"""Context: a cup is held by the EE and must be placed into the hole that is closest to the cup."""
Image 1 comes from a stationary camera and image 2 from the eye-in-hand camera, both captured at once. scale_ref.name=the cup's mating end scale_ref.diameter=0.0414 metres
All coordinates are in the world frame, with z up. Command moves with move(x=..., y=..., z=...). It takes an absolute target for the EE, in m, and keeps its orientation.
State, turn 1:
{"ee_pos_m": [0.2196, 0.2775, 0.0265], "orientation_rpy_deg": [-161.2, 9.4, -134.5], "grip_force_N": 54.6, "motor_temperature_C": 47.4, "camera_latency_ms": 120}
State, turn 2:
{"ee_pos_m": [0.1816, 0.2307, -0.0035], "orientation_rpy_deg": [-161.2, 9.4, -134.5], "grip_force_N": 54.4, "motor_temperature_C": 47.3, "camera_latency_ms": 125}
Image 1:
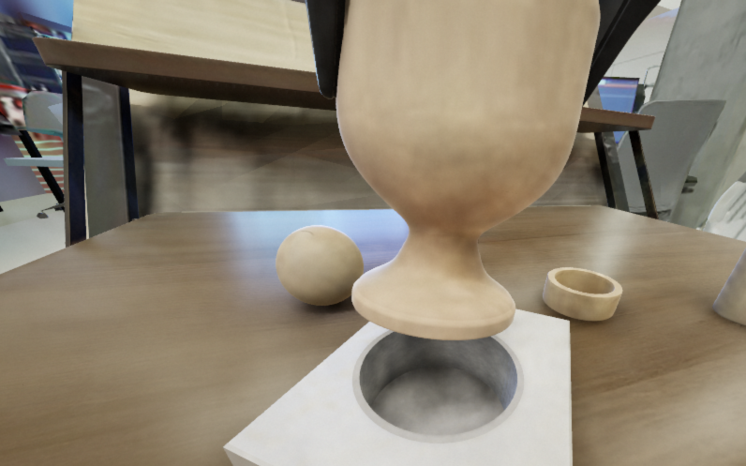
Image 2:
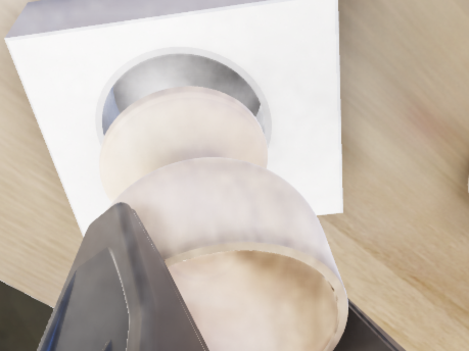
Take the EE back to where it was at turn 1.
move(x=0.2196, y=0.2775, z=0.0265)
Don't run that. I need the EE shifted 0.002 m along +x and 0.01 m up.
move(x=0.1836, y=0.2307, z=0.0065)
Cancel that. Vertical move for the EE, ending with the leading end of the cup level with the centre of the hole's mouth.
move(x=0.1816, y=0.2307, z=-0.0226)
